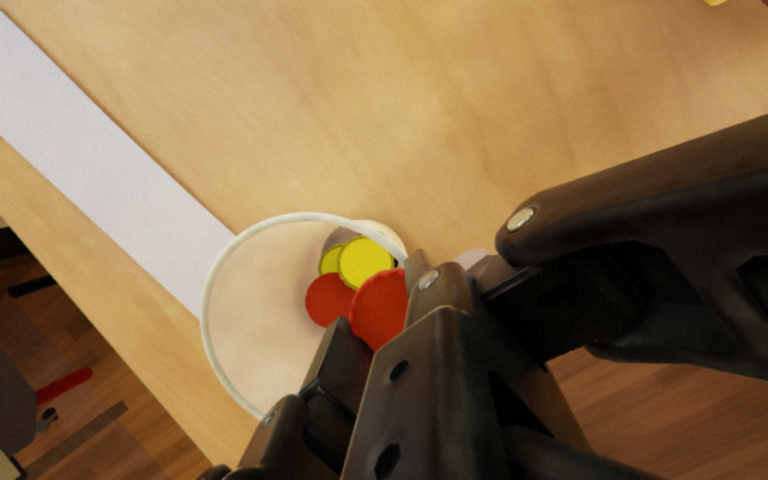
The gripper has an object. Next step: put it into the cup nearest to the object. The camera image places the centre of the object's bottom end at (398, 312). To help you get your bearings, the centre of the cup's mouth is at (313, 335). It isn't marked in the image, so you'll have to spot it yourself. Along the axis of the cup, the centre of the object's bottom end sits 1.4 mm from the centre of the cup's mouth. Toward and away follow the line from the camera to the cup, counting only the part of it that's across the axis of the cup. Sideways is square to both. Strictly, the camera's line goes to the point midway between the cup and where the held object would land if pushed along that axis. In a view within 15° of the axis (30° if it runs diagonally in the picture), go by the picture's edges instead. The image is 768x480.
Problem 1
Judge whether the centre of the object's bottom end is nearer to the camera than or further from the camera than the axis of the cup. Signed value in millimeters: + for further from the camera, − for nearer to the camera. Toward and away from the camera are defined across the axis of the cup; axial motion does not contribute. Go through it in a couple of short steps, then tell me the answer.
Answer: Leading end at (398, 312), cup at (313, 335)
Gap along the axis ≈ 1.4 mm
Pushed straight in, it lands at (398, 310)
Its miss has a component of 59.2 px nearer to the camera
Scale that way ≈ 2.63 px/mm
Offset = 59.2 / 2.63 = 22.5 mm
Answer: -22.5

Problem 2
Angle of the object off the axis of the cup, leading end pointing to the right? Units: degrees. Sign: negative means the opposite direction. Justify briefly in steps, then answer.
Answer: Leading end at (398, 312)
10 mm back along its center line: (398, 324)
If it were straight, that would be at (395, 325)
The difference has a component of 2.1 px to the right
At about 3.28 px/mm, that's 2.1 / 3.28 = 0.6 mm
Its tail end leans asin(0.6 / 10) = 3° that way, so its leading end points to the left
Answer: -3

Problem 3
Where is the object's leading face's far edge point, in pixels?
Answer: (379, 351)

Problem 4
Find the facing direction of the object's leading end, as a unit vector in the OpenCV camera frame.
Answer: [0.04, -0.17, 0.99]

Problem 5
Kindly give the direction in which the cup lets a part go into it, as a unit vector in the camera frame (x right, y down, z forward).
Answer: [0.12, -0.19, 0.98]

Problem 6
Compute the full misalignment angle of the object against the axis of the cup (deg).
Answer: 5
